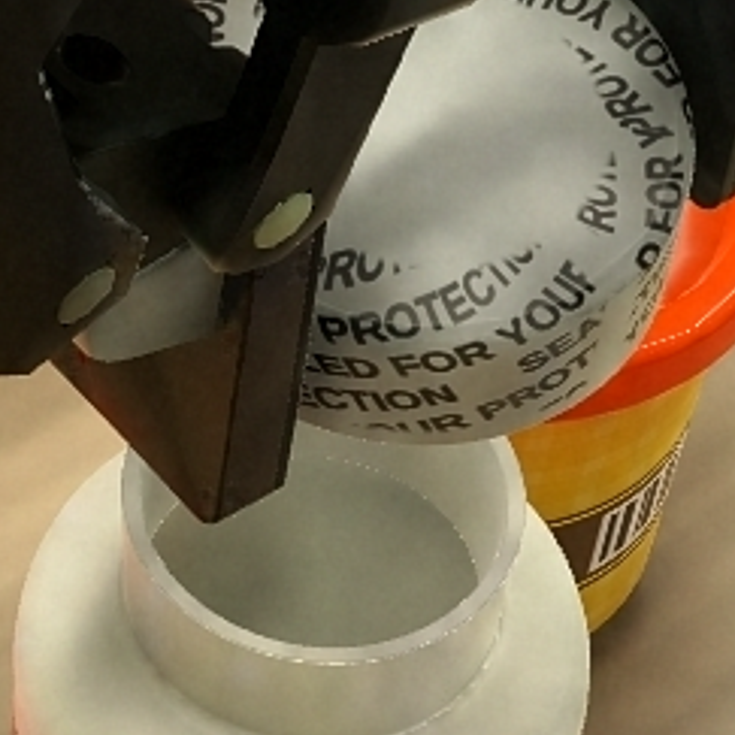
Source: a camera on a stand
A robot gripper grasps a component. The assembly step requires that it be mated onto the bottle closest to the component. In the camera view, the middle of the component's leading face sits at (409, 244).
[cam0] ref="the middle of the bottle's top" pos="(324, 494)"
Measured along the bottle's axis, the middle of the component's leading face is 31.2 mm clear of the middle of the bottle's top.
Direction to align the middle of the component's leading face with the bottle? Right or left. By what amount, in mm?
3.7 mm left

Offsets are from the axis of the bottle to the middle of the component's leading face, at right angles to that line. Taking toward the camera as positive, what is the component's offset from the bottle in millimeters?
-1.6 mm

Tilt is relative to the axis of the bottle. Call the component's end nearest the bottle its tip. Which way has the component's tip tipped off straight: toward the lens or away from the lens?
Away from the lens, by 1.5°.

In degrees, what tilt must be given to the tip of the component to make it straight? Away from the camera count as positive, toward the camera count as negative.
-1.5°
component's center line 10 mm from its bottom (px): (420, 164)
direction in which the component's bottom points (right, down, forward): [-0.14, 0.52, 0.84]
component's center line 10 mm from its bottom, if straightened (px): (421, 161)
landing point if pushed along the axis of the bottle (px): (374, 485)
